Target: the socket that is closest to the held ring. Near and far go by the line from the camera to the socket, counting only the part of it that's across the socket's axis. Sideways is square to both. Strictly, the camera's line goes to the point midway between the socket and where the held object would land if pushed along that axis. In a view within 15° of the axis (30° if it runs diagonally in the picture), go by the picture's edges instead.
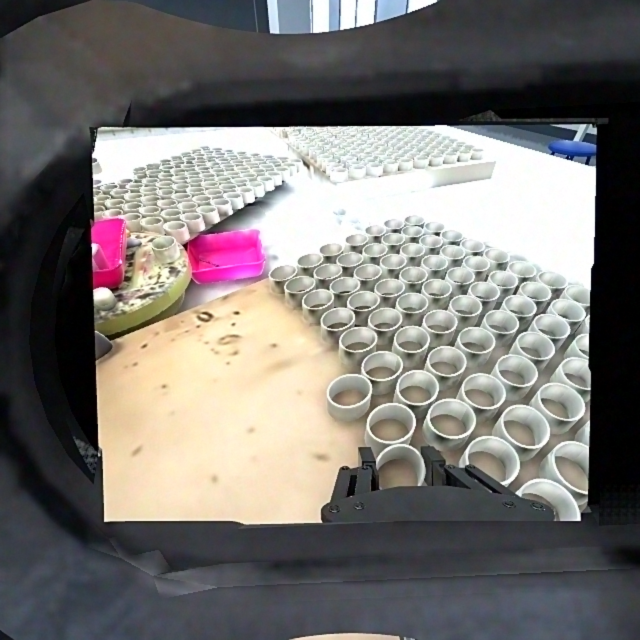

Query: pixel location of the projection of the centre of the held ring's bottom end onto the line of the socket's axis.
(87, 171)
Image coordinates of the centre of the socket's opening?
(92, 182)
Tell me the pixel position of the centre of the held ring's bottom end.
(93, 170)
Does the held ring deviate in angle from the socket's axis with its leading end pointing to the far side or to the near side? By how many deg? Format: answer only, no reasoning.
7° to the far side
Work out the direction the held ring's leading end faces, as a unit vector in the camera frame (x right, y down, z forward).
[-0.06, 0.67, 0.74]
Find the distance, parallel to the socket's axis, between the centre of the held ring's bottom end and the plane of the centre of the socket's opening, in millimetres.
19.6 mm
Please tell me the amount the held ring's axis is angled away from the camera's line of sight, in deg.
69
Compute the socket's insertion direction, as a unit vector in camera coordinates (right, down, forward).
[0.01, 0.75, 0.66]
